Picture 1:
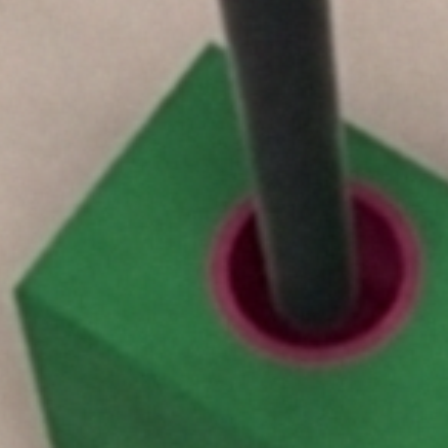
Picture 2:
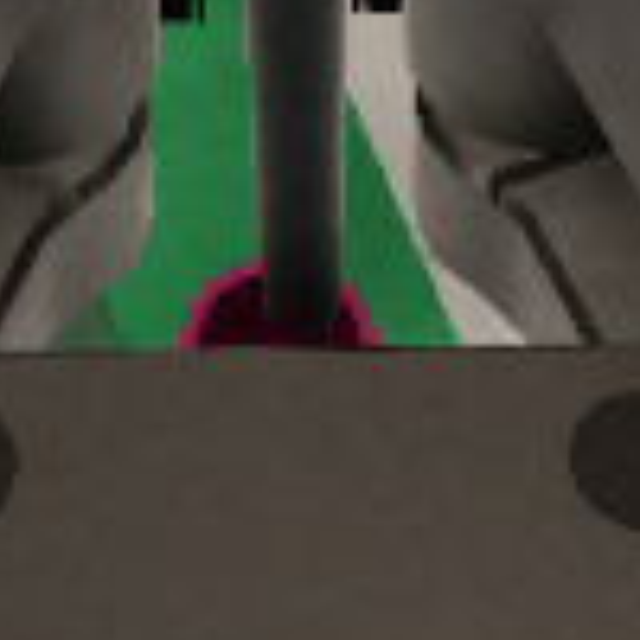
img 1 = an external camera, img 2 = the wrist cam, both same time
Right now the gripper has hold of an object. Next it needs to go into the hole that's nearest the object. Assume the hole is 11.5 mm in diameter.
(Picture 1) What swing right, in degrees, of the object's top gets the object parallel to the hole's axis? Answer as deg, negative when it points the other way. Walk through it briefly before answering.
Lower end at [316, 300]
30 mm back along its center line: [278, 34]
If it were straight, that would be at [299, 69]
The difference has a component of 17.8 px left
At about 17.55 px/mm, that's 17.8 / 17.55 = 1.0 mm
Its top leans asin(1.0 / 30) = 2° that way, so its lower end points right
Answer: 2

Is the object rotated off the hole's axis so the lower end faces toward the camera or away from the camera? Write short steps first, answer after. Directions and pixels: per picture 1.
If it were straight, the object would be seen about 26° from end-on
It's seen about 31° from end-on
Its top leans 31 - 26 = 5° away from the camera, so its lower end points toward the camera
Answer: toward

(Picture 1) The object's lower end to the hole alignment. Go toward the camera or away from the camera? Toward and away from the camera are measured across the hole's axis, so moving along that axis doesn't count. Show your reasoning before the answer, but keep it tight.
Picture 1: lower end at [316, 300], hole at [315, 267]
Picture 2: lower end at [301, 306], hole at [278, 348]
Let g be the gap along the axis, d the offset away from picture 1's camera, and s the offset to the right in picture 1
s ≈ -0.1 mm
In picture 1 it looks -2.1 mm out along the axis: 0.44 g + 0.9 d = -2.1
In picture 2 it looks 2.7 mm out along the axis: 0.5 g - 0.74 d + 0.45 s = 2.7
Solving: g = 1.2 mm, d = -2.9 mm
Answer: away
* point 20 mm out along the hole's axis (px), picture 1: [304, 118]
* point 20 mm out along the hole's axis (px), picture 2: [278, 181]
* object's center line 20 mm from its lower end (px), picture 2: [298, 162]
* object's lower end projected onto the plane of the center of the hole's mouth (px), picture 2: [301, 315]
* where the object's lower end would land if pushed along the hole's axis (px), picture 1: [317, 308]

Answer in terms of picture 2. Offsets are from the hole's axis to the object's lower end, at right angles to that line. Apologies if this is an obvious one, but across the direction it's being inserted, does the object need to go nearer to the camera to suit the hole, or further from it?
nearer
